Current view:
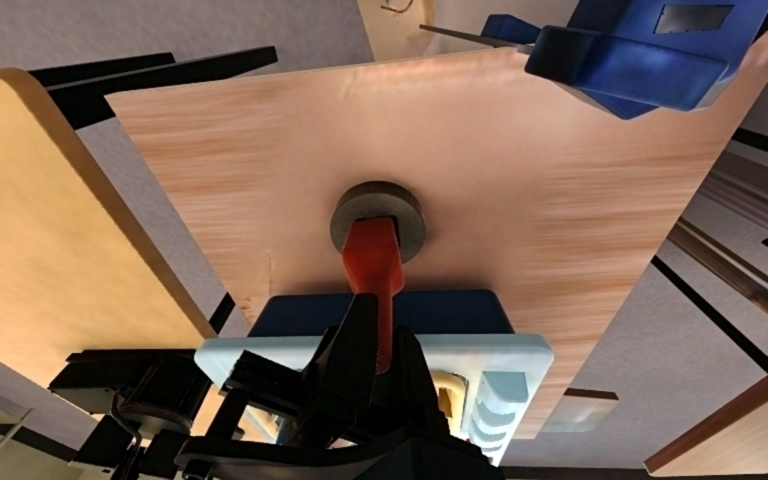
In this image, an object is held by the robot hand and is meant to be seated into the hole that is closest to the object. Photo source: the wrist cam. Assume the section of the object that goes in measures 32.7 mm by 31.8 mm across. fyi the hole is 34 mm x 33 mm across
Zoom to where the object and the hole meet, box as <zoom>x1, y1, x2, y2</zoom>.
<zoom>270, 180, 460, 370</zoom>
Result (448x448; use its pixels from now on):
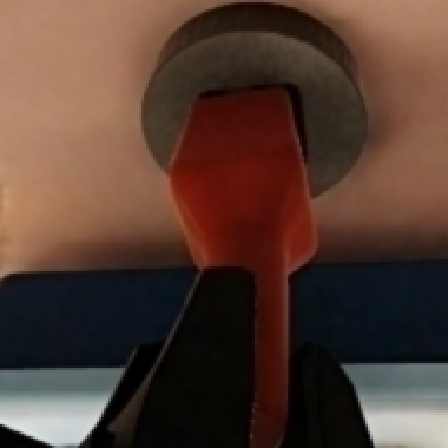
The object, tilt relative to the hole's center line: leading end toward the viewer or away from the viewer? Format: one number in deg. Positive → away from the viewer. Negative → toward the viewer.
+9
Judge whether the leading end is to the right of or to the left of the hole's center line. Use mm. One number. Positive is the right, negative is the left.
-2.4
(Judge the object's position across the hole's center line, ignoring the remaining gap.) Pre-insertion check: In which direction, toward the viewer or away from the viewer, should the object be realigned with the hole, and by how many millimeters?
Away from the viewer, 2.8 mm
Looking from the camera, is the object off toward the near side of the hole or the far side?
Near side
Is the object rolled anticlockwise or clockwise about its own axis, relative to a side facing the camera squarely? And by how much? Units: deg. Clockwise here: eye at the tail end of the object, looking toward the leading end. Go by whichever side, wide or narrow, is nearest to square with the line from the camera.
Anticlockwise, 10 deg
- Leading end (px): (245, 138)
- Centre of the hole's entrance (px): (253, 130)
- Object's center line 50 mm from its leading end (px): (245, 236)
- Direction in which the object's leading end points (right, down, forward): [-0.03, -0.48, 0.87]
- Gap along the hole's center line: 8.6 mm
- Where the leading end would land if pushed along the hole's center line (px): (246, 122)
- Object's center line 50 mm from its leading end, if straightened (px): (232, 259)
